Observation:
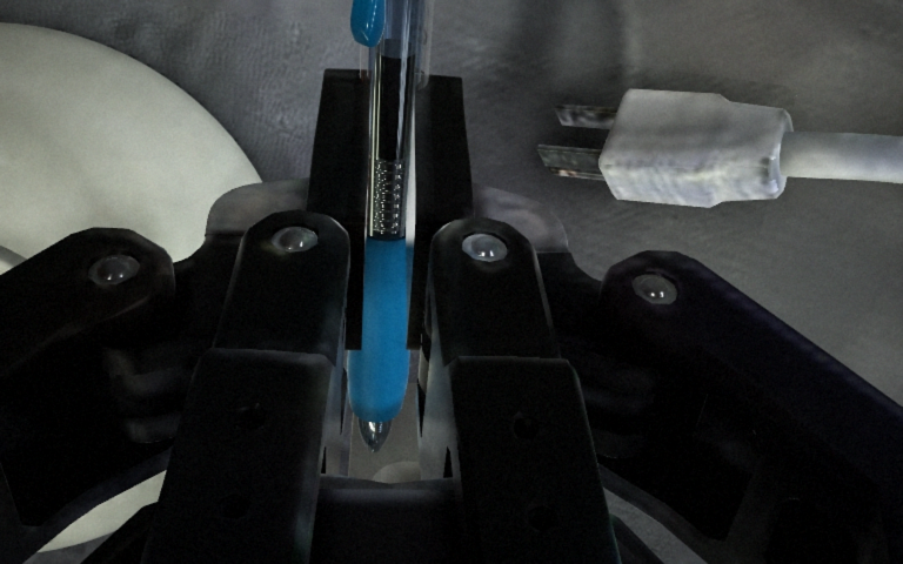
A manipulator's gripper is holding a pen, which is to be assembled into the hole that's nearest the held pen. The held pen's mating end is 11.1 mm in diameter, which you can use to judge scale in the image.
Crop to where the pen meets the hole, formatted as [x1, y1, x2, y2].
[190, 230, 510, 550]
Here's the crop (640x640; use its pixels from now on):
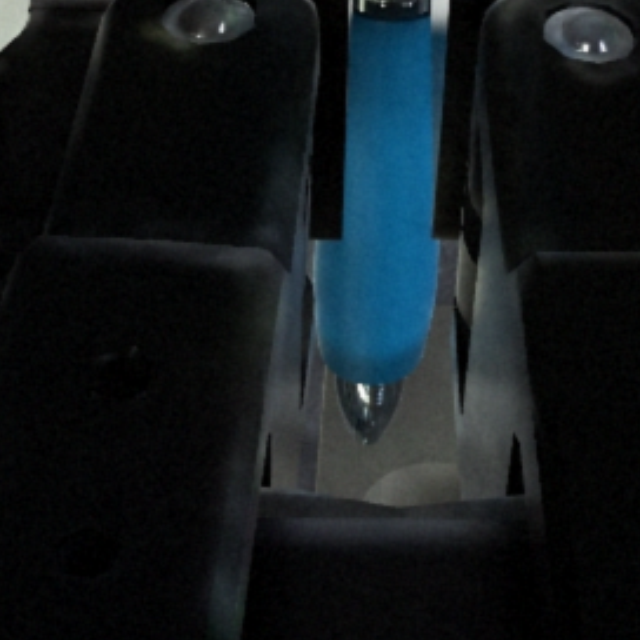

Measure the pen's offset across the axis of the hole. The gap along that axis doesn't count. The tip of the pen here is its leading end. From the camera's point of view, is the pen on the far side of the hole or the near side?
The far side

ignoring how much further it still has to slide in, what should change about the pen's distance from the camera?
make it closer

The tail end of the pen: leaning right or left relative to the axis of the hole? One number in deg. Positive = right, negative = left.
+0.9

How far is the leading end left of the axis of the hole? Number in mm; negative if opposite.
+7

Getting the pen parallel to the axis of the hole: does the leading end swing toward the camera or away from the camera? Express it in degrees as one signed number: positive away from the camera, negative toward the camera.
-5.5
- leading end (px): [367, 433]
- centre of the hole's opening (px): [436, 518]
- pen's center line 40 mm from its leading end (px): [382, 118]
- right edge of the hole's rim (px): [514, 520]
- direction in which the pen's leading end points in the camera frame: [-0.08, 0.76, 0.64]
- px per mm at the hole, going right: 10.4
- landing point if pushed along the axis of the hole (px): [365, 477]
